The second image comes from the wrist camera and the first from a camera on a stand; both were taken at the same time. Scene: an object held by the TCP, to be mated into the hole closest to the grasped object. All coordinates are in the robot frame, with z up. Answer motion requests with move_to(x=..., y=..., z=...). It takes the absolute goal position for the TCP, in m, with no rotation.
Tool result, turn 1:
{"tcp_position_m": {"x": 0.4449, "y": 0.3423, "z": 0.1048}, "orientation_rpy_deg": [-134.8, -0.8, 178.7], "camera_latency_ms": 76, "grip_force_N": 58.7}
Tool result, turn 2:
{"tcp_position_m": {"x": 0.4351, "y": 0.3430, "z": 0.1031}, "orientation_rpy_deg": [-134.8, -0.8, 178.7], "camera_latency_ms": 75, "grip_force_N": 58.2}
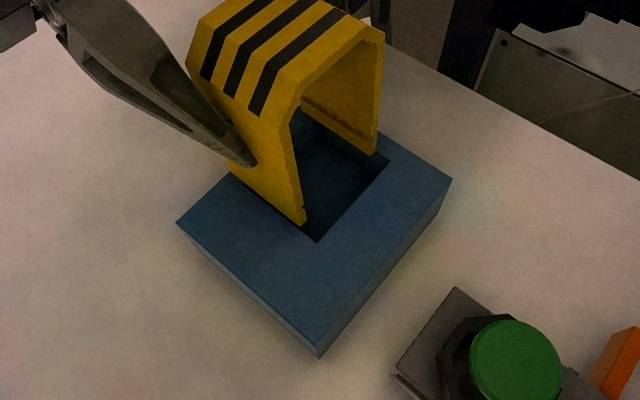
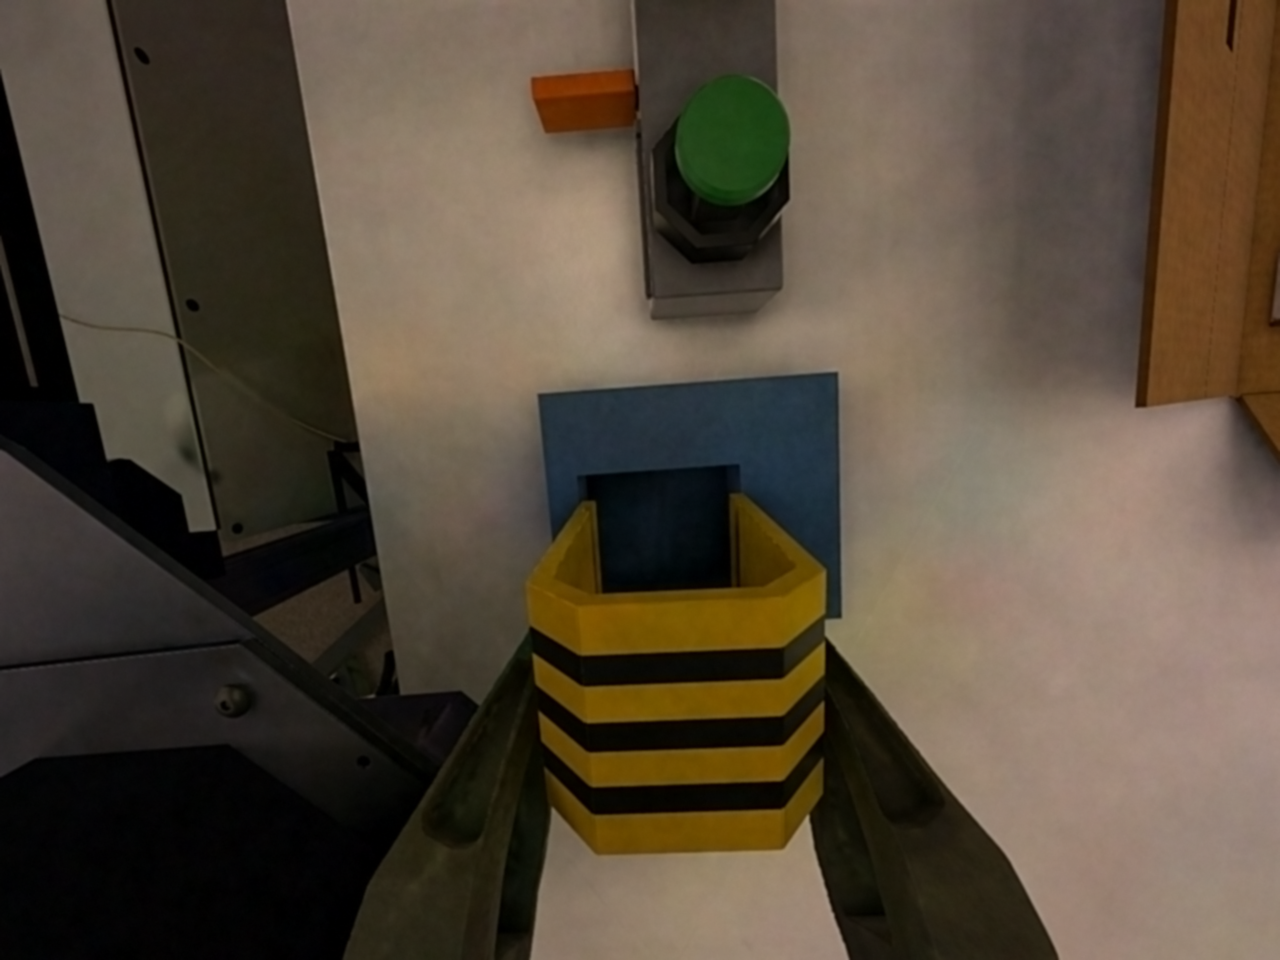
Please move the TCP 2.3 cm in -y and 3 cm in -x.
move_to(x=0.4051, y=0.3200, z=0.1031)
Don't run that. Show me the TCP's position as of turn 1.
{"x": 0.4449, "y": 0.3423, "z": 0.1048}
